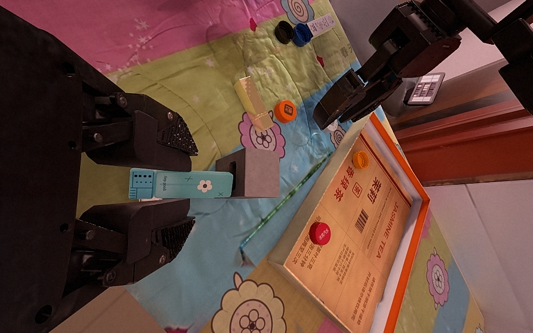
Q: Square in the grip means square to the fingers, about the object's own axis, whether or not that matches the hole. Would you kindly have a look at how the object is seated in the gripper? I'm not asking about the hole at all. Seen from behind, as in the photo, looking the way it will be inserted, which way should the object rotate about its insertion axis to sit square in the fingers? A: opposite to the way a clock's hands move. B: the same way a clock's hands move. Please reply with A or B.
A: A
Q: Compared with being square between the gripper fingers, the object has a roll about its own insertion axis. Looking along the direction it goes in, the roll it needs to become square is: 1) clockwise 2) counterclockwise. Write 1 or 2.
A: 2
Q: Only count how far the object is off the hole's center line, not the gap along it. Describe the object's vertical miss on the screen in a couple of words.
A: Too far down
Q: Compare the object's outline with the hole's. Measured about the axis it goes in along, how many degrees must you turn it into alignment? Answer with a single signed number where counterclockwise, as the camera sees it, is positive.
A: +19 degrees
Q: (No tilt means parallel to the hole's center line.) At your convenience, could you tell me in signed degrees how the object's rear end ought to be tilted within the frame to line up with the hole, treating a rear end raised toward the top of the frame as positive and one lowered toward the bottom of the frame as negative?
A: +2°
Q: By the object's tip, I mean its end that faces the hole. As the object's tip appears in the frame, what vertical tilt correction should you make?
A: Tip tilted down
